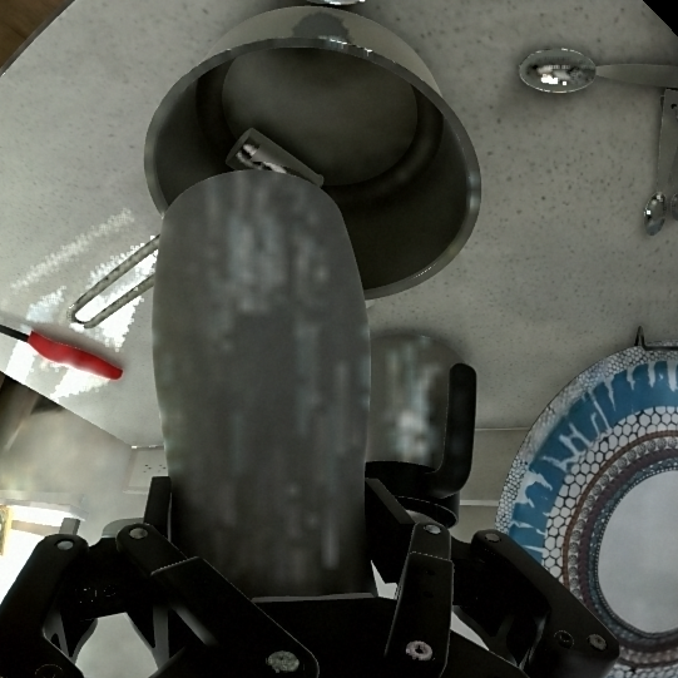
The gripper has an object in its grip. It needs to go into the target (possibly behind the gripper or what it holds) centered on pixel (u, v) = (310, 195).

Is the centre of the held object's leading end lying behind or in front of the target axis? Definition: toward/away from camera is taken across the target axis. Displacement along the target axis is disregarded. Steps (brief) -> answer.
Leading end at (252, 229), target at (310, 195)
Gap along the axis ≈ 40.3 mm
Pushed straight in, it lands at (264, 179)
Its miss has a component of 5.8 px toward the viewer
Scale that way ≈ 1.52 px/mm
Offset = 5.8 / 1.52 = 3.8 mm
Answer: In front
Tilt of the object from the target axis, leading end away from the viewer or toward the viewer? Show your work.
If it were straight, the object would be seen about 42° from end-on
It's seen about 50° from end-on
Its rear end leans 50 - 42 = 8° away from the viewer, so its leading end points toward the viewer
Answer: Toward
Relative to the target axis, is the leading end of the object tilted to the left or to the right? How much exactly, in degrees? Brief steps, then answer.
Leading end at (252, 229)
50 mm back along its center line: (259, 326)
If it were straight, that would be at (231, 314)
The difference has a component of 29.6 px to the right
At about 2.59 px/mm, that's 29.6 / 2.59 = 11.4 mm
Its rear end leans asin(11.4 / 50) = 13° that way, so its leading end points to the left
Answer: 13° left
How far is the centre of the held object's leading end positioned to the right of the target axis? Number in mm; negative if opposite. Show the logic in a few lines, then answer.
Leading end at (252, 229), target at (310, 195)
Gap along the axis ≈ 40.3 mm
Pushed straight in, it lands at (264, 179)
Its miss has a component of 47.6 px to the left
Scale that way ≈ 2.03 px/mm
Offset = 47.6 / 2.03 = 23.4 mm
Answer: -23.4
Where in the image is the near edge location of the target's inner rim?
(341, 50)
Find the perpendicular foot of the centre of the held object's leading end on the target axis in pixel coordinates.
(303, 246)
